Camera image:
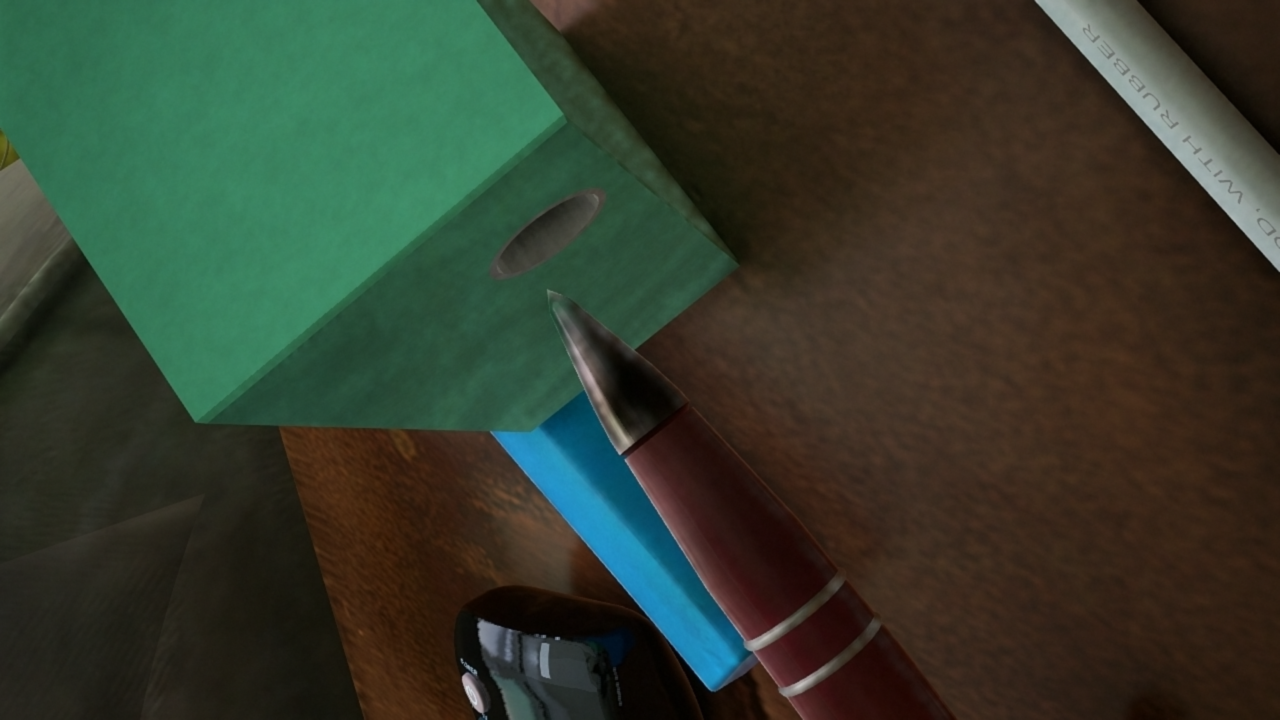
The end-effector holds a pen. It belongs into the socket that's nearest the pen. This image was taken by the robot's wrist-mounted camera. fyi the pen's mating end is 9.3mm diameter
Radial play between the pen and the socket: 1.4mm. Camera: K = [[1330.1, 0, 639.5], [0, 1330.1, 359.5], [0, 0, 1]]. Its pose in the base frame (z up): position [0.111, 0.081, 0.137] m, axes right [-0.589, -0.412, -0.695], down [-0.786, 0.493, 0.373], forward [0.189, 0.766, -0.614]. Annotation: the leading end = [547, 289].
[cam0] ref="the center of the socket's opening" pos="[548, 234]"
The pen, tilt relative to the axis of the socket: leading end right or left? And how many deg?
1° left
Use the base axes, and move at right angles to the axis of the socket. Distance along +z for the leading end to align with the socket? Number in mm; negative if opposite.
-5.4
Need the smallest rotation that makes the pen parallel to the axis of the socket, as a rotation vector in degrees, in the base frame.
[0, 5, 5]
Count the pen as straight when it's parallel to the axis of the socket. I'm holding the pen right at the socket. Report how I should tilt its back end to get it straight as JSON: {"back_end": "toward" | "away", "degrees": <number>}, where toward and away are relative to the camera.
{"back_end": "toward", "degrees": 7}
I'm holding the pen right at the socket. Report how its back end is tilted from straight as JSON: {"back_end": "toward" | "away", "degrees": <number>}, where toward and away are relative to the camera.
{"back_end": "away", "degrees": 7}
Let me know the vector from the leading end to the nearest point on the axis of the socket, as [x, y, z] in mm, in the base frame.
[0.0, 1.7, -5.4]
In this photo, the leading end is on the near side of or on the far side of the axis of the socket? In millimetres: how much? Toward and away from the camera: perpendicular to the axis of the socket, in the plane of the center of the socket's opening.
4.7 mm to the near side
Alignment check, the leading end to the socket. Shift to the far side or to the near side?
Far side
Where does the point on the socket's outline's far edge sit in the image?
[558, 249]
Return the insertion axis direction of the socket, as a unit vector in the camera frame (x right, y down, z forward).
[-0.59, -0.79, 0.19]
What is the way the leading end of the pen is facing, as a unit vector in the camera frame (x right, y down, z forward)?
[-0.61, -0.79, 0.07]
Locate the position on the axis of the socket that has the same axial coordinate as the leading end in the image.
[582, 279]
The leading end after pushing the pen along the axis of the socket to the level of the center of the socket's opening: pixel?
[512, 242]
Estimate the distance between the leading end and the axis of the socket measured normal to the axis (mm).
5.7
